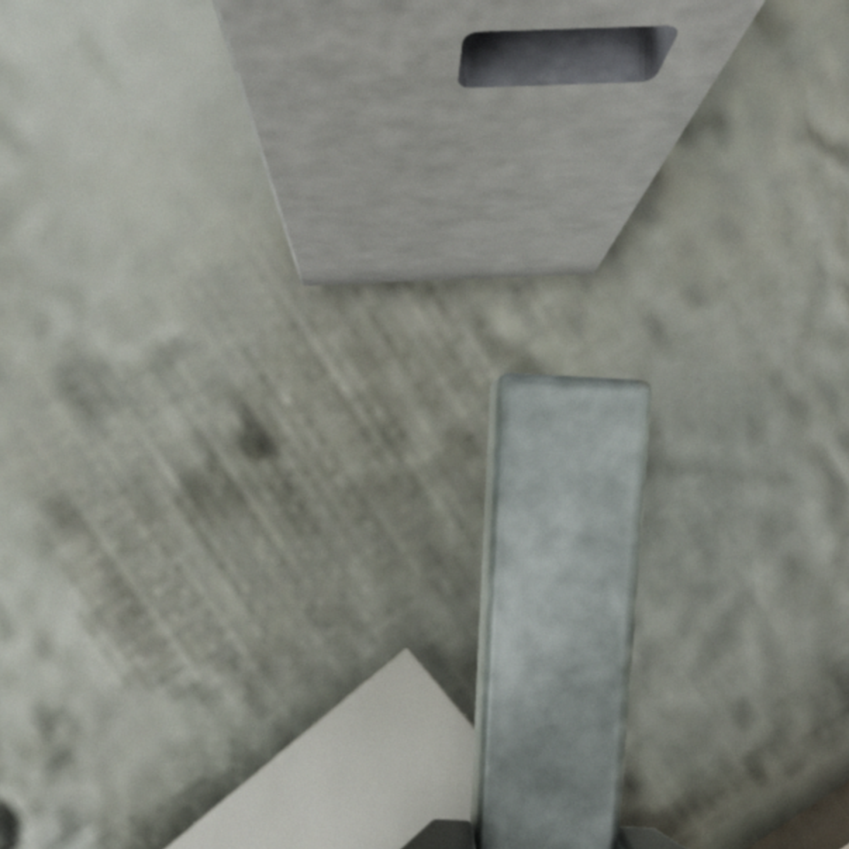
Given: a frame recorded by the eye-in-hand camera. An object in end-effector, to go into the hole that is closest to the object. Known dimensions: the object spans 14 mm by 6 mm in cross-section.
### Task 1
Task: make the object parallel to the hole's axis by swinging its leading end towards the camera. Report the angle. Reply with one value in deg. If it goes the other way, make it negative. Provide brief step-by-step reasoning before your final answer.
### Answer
Leading end at (570, 378)
30 mm back along its center line: (551, 704)
If it were straight, that would be at (580, 708)
The difference has a component of 2.2 px away from the camera
At about 1.2 px/mm, that's 2.2 / 1.2 = 1.8 mm
Its back end leans asin(1.8 / 30) = 3° that way, so its leading end points towards the camera
=> -3

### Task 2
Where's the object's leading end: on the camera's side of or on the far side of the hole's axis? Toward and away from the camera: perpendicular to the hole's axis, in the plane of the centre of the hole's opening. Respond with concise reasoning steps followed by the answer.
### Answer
Leading end at (570, 378), hole at (563, 58)
Gap along the axis ≈ 28.1 mm
Pushed straight in, it lands at (560, 47)
Its miss has a component of 11.5 px towards the camera
Scale that way ≈ 5.3 px/mm
Offset = 11.5 / 5.3 = 2.2 mm
=> camera's side

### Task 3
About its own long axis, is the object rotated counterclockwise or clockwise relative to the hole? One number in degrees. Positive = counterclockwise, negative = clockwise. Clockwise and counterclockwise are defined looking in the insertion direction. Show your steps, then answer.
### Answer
Across its leading end, its midline runs from (494, 374) to (645, 382)
Matched to the hole, that would run from (493, 375) to (647, 381)
So it's rolled about 4° clockwise
=> -4

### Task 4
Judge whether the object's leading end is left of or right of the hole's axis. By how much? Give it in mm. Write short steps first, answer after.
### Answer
Leading end at (570, 378), hole at (563, 58)
Gap along the axis ≈ 28.1 mm
Pushed straight in, it lands at (560, 47)
Its miss has a component of 3.1 px left
Scale that way ≈ 11.46 px/mm
Offset = 3.1 / 11.46 = 0.3 mm
=> 0.3 mm left

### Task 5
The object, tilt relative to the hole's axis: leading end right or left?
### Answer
right

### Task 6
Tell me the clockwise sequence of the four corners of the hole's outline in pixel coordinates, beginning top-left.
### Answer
(463, 32), (682, 25), (653, 81), (456, 88)

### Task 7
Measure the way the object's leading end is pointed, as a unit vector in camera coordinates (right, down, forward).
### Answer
[0.04, -0.98, -0.19]

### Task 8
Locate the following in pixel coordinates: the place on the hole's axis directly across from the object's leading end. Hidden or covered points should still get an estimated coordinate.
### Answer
(573, 382)

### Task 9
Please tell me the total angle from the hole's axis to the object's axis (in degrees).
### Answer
6

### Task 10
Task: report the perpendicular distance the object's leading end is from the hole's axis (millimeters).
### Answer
2.2
